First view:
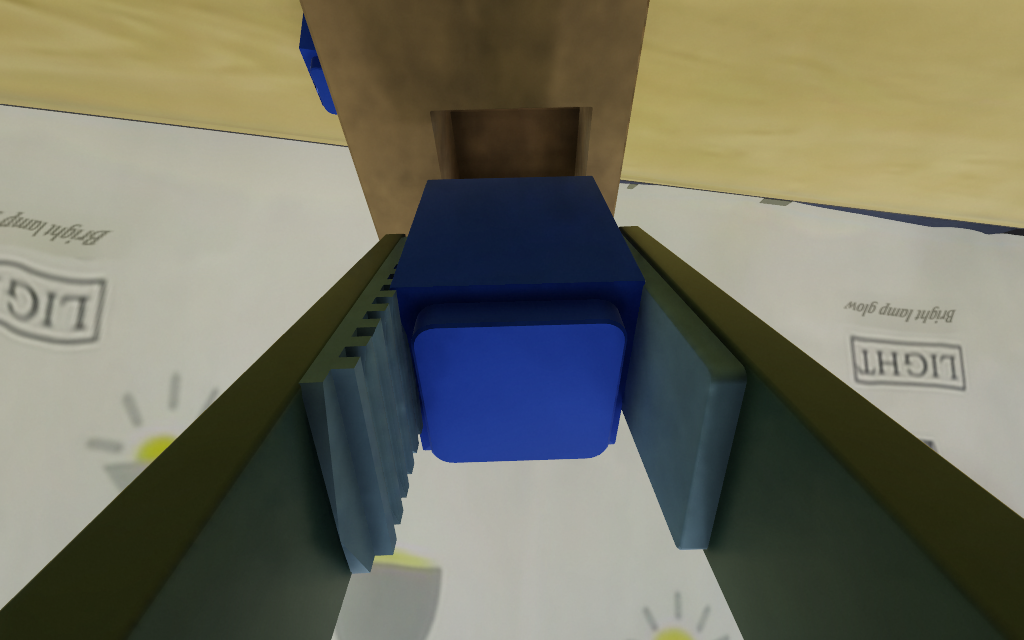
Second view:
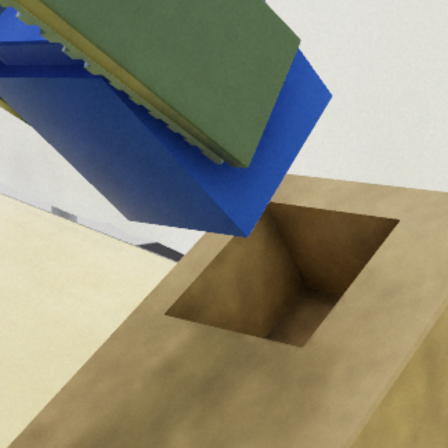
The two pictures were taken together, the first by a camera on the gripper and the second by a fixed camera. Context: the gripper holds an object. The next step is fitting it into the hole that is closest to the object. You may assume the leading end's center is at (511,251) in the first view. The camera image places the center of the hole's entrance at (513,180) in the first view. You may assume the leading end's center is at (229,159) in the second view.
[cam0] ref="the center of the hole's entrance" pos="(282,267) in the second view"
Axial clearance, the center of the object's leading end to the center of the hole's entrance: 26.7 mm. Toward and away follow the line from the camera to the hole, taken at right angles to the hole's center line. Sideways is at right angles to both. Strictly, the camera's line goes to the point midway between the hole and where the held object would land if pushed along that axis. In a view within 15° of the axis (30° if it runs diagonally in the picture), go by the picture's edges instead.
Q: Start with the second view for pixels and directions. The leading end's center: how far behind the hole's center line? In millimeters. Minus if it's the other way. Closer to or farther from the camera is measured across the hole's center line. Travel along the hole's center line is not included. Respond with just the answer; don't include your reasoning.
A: 0.2
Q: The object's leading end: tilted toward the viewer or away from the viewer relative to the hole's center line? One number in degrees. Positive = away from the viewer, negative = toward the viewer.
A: 6
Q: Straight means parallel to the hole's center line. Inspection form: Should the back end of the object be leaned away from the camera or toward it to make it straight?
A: The back end should be leaned 6° away from the camera.
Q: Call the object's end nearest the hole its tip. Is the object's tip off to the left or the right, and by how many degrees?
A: The right, 12°
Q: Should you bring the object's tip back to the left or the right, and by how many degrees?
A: The left, 12°
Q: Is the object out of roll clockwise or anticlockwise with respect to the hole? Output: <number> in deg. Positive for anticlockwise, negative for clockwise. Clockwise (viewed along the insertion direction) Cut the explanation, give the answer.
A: -1
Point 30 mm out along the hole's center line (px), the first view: (510,262)
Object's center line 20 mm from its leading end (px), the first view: (514,304)
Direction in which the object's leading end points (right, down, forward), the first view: [-0.03, -0.59, 0.80]
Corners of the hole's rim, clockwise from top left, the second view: (265,201), (401,219), (302,347), (163,314)
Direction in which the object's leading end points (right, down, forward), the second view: [0.45, 0.57, 0.69]
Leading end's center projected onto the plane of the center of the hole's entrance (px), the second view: (281,267)
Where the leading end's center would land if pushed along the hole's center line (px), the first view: (514,180)
